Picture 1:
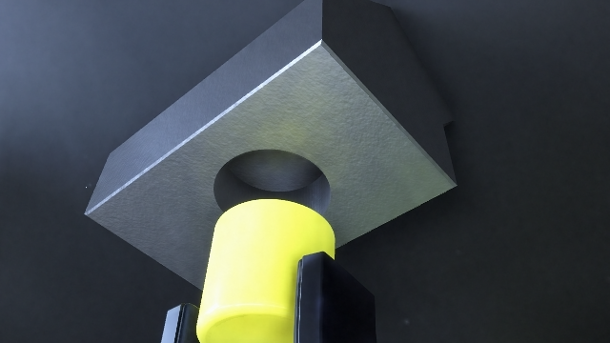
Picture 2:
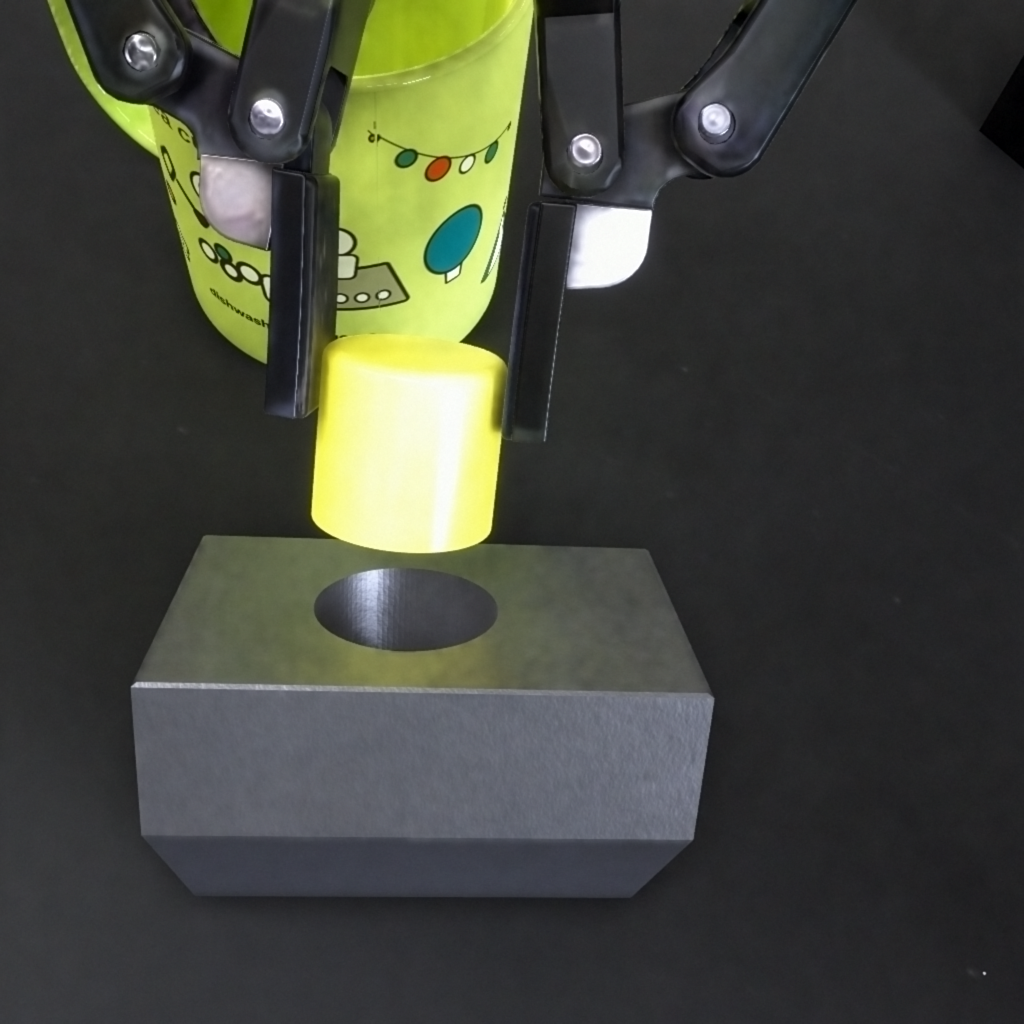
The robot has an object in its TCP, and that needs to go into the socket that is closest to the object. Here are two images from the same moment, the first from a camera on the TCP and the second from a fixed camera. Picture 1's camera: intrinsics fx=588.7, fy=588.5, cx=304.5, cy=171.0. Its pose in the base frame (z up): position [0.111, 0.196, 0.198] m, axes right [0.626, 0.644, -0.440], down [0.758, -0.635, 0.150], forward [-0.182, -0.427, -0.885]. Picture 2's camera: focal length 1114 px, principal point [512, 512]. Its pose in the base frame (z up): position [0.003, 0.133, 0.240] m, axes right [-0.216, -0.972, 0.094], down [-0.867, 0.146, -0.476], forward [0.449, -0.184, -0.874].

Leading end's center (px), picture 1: [274, 238]
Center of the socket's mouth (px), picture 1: [272, 194]
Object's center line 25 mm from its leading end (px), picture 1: [265, 326]
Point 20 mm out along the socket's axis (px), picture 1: [266, 249]
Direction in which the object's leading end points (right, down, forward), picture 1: [0.05, -0.72, 0.69]
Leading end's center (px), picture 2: [402, 519]
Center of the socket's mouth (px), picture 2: [406, 606]
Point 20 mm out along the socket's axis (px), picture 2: [410, 501]
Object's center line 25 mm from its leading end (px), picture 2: [414, 377]
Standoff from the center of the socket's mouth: 16.1 mm
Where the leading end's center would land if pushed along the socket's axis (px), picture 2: [399, 603]
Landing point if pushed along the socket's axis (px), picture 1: [278, 194]
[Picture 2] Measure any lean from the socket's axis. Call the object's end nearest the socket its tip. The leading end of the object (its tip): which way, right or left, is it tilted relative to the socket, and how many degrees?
Left, 3°
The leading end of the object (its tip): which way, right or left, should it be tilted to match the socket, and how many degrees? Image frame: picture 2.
Right, 3°
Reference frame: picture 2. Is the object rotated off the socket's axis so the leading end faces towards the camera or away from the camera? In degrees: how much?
Towards, 2°
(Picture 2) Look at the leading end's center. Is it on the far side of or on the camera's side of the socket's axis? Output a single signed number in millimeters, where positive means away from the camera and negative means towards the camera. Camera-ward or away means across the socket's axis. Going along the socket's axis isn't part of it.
1.3
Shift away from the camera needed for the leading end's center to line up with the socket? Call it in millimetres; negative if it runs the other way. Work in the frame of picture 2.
-1.3
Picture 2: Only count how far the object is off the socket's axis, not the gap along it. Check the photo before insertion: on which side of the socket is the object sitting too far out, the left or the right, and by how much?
The left, 1.3 mm
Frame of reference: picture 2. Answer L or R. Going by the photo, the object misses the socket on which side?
L
